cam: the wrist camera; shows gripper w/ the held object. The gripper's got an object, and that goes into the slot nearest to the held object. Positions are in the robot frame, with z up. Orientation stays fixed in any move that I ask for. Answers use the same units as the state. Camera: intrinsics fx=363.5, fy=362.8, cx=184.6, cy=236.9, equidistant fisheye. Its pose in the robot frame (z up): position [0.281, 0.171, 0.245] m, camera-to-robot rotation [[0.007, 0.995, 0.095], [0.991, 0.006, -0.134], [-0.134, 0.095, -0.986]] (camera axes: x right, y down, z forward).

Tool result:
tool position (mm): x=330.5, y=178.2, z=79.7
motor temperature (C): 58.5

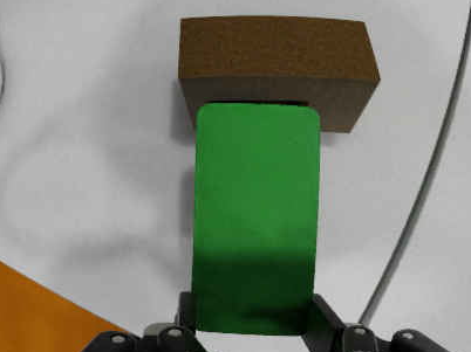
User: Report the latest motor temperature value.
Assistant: 58.5 C

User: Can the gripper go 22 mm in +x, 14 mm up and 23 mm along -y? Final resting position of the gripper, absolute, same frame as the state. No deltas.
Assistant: x=352.5, y=155.2, z=93.7
